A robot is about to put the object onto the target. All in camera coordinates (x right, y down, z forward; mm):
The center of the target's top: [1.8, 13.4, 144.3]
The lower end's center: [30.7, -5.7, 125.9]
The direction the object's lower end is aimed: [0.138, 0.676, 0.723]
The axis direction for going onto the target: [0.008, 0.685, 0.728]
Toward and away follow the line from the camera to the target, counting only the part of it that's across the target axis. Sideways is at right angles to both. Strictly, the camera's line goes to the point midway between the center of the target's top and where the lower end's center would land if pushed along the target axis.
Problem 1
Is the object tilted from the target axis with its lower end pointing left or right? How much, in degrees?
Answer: 7° right
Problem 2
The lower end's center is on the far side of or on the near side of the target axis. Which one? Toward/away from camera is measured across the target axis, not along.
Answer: Far side
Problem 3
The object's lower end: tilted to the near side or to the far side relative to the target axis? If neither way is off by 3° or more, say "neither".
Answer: neither
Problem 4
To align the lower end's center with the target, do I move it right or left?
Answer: Left
